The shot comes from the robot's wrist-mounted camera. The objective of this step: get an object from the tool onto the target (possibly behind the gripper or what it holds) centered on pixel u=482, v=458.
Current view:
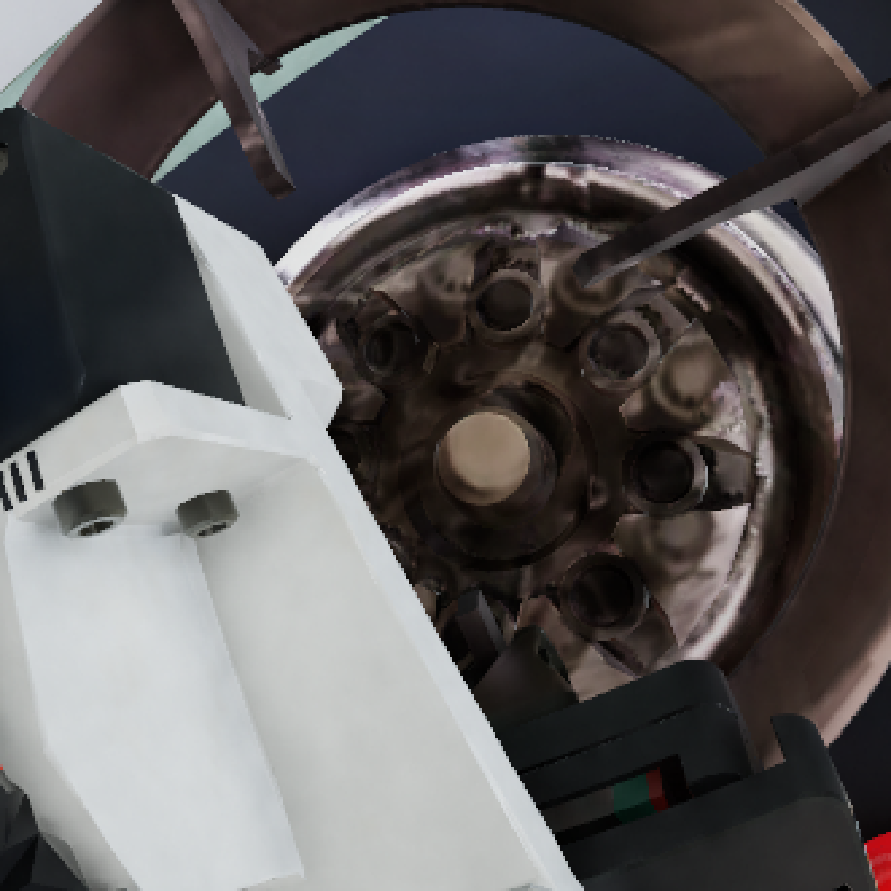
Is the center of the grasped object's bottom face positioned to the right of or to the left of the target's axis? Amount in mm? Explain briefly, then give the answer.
Leading end at (429, 392), target at (482, 458)
Gap along the axis ≈ 27.5 mm
Pushed straight on, it lands at (459, 419)
Its miss has a component of 23.3 px left
Scale that way ≈ 3.49 px/mm
Offset = 23.3 / 3.49 = 6.7 mm
=> left, 6.7 mm
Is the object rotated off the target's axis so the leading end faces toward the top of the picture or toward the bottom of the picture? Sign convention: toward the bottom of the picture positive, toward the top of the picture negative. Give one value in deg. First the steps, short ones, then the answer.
Leading end at (429, 392)
50 mm back along its center line: (358, 382)
If it were straight, that would be at (351, 322)
The difference has a component of 58.6 px toward the bottom of the picture
At about 4.82 px/mm, that's 58.6 / 4.82 = 12.2 mm
Its back end leans asin(12.2 / 50) = 14° that way, so its leading end points toward the top of the picture
=> -14
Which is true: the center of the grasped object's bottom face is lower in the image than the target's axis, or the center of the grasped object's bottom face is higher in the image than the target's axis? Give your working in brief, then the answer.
Leading end at (429, 392), target at (482, 458)
Gap along the axis ≈ 27.5 mm
Pushed straight on, it lands at (459, 419)
Its miss has a component of 40.3 px toward the top of the picture
Scale that way ≈ 3.5 px/mm
Offset = 40.3 / 3.5 = 11.5 mm
=> higher
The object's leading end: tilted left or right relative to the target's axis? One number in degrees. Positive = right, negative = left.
-1
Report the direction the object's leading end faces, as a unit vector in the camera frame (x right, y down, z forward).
[0.27, -0.03, 0.96]
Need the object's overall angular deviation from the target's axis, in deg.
14 degrees
